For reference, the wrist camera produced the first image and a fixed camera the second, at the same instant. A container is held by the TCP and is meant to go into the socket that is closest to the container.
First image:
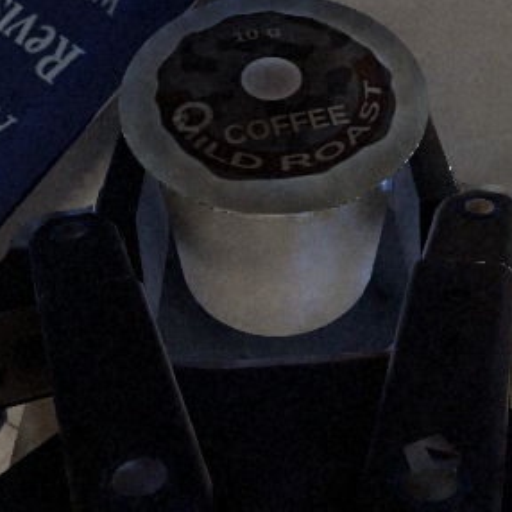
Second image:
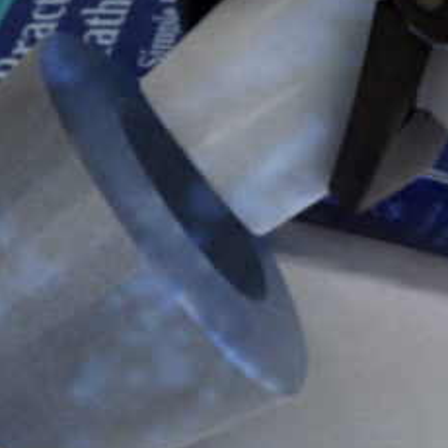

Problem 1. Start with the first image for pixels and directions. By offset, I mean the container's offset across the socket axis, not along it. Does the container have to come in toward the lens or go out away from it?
out
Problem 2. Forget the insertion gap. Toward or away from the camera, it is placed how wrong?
Too much toward the camera
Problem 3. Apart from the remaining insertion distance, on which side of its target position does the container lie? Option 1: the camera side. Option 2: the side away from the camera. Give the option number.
1
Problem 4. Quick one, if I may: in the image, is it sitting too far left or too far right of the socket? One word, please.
left
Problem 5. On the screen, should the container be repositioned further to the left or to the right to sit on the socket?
It should be repositioned further to the right.
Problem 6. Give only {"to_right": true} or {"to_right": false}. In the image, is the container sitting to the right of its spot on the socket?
{"to_right": false}
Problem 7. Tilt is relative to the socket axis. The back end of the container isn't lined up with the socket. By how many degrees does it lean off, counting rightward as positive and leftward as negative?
-4°
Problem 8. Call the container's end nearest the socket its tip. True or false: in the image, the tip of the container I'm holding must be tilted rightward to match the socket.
False
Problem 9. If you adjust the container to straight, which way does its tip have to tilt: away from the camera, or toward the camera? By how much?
Away from the camera, 2 degrees
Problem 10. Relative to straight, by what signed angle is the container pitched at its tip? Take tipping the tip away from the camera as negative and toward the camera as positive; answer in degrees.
+2°
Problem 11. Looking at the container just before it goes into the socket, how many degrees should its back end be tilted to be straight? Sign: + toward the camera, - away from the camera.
+2°
